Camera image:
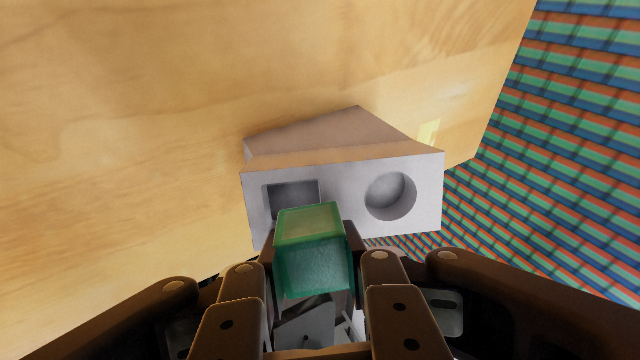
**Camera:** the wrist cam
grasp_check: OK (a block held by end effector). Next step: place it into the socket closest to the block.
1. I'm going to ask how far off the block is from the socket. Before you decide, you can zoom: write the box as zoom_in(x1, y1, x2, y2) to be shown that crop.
zoom_in(250, 140, 420, 310)
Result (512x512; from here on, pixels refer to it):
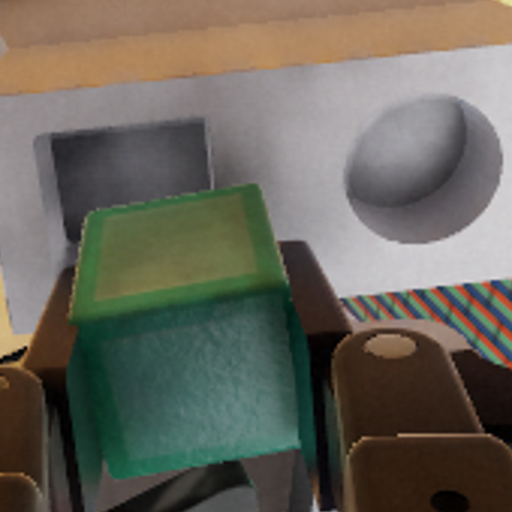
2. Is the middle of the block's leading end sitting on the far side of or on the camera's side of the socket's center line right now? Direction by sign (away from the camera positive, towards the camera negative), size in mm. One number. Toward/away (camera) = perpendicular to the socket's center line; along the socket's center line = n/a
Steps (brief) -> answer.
Leading end at [186, 266], socket at [129, 203]
Gap along the axis ≈ 11.2 mm
Pushed straight in, it lands at [184, 237]
Its miss has a component of 34.3 px away from the camera
Scale that way ≈ 5.18 px/mm
Offset = 34.3 / 5.18 = 6.6 mm
=> 6.6
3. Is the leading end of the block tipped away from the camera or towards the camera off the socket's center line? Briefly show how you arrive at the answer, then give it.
If it were straight, the block would be seen about 28° from end-on
It's seen about 33° from end-on
Its tail end leans 33 - 28 = 5° away from the camera, so its leading end points towards the camera
=> Towards
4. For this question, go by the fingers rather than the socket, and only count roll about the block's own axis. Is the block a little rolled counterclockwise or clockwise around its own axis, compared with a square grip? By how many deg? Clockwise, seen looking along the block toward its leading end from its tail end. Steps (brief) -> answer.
Across its leading end, its midline runs from [101, 281] to [271, 251]
Square in the fingers, that would run from [100, 275] to [272, 258]
So it's rolled about 5° counterclockwise
=> Counterclockwise, 5°
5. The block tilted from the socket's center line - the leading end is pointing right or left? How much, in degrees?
0°
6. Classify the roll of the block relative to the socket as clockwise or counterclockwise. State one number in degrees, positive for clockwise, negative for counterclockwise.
-4
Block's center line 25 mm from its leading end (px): [193, 367]
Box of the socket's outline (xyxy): [31, 116, 221, 285]
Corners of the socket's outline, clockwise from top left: [31, 135], [207, 116], [221, 267], [56, 285]
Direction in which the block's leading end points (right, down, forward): [-0.07, -0.37, 0.93]
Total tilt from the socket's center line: 5°
